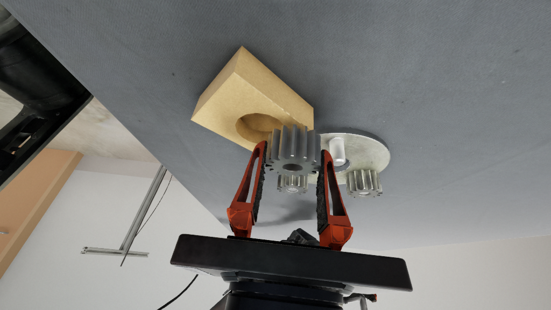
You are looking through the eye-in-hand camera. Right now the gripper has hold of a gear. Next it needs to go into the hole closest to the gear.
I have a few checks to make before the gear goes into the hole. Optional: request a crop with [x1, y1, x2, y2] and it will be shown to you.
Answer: [210, 10, 440, 240]
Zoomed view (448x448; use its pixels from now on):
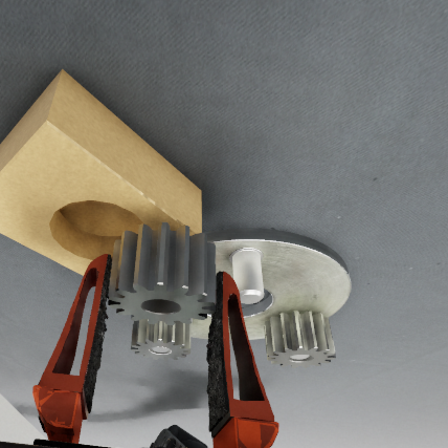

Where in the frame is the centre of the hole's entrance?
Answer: (99, 234)

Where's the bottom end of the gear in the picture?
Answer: (164, 250)

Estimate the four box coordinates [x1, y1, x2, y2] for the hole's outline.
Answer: [49, 201, 148, 261]

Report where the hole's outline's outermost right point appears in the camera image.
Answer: (148, 239)

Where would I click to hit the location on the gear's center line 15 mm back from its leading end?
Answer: (162, 283)

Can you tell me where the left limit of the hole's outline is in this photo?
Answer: (49, 229)

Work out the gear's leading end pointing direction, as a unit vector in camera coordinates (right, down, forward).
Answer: [0.09, -0.90, 0.43]

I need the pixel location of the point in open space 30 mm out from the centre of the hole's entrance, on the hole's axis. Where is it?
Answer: (89, 295)

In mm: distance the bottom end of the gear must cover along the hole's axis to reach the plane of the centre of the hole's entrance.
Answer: 7 mm

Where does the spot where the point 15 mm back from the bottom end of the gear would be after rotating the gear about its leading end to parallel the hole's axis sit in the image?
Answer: (162, 282)

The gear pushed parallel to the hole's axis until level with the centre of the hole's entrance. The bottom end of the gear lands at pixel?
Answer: (164, 237)

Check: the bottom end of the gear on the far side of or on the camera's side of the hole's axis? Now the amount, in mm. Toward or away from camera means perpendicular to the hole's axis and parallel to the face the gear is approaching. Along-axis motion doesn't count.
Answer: 3 mm to the camera's side

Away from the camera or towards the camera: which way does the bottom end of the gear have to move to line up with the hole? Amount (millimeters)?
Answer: 3 mm away

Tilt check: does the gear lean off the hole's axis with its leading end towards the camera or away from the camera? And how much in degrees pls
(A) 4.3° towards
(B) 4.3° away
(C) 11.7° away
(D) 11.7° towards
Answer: A
